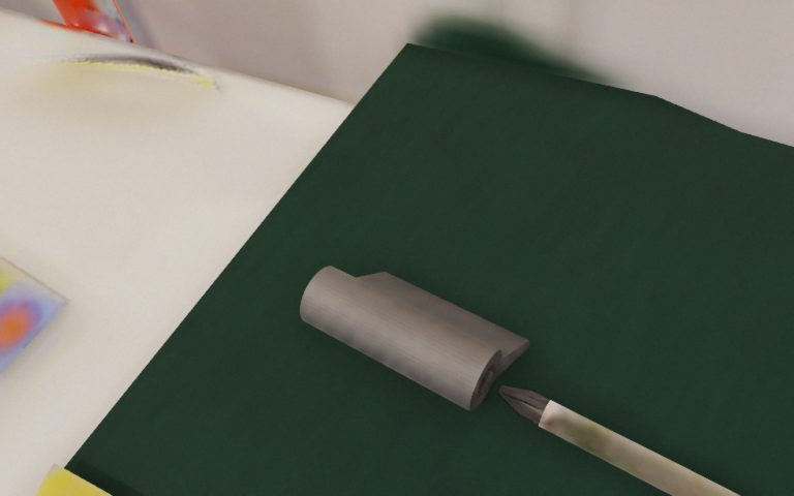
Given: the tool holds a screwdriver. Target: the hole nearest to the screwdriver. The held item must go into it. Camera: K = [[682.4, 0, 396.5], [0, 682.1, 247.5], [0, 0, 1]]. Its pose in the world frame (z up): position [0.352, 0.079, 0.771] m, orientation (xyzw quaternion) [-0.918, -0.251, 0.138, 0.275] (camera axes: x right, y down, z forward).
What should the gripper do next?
Shift the screwdriver 1.5 mm nearer to the camera. Then push it straight in.
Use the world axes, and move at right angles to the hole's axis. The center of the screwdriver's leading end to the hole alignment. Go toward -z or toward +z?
+z
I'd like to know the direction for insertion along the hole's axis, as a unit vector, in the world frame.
[-1.00, 0.00, 0.00]
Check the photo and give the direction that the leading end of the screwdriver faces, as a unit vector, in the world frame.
[-1.00, -0.02, 0.02]
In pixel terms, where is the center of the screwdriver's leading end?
(499,390)
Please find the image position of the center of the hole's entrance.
(486,380)
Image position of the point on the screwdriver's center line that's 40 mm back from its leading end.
(695,487)
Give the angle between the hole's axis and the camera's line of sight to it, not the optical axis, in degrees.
78 degrees
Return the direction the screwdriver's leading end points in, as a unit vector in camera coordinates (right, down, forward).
[-0.85, -0.38, 0.37]
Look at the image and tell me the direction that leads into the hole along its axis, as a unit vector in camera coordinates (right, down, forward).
[-0.84, -0.38, 0.39]
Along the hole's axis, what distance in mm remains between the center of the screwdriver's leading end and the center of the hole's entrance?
3.1 mm
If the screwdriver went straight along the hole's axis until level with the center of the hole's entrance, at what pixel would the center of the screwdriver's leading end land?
(486,383)
